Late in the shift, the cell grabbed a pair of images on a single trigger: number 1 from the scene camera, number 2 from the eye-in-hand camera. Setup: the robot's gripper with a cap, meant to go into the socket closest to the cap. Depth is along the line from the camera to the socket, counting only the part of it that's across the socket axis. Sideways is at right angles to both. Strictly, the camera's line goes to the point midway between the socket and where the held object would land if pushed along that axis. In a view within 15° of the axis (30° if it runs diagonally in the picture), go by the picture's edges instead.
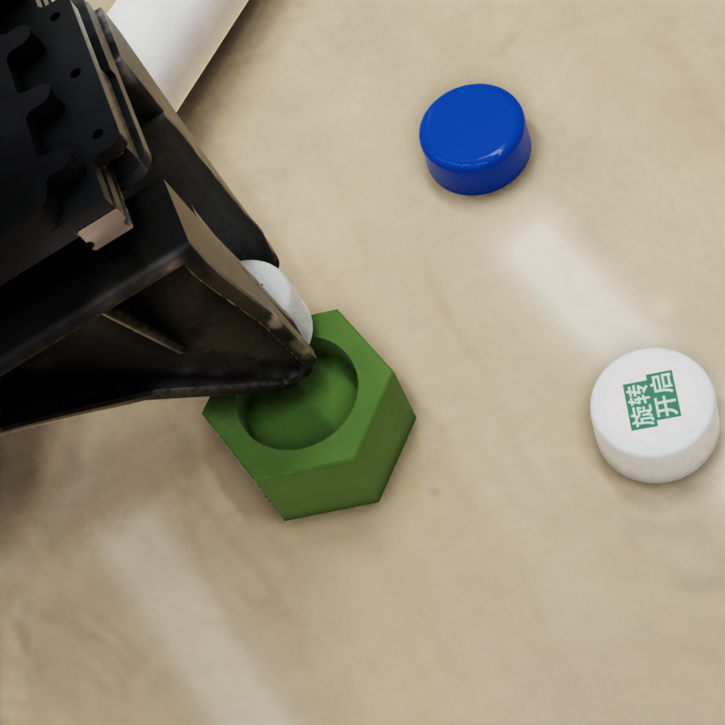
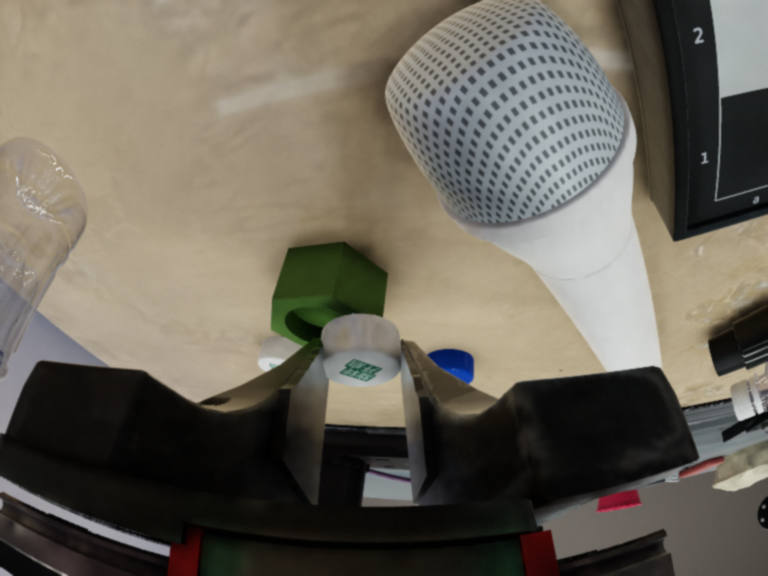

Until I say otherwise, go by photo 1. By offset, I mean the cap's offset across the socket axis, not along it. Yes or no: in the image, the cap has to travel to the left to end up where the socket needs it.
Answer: No

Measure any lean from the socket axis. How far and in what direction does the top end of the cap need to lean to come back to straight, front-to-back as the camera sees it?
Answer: 8° toward the camera

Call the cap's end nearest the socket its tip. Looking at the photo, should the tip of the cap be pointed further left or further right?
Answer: It should be pointed further left.

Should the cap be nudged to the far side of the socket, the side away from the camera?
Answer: No
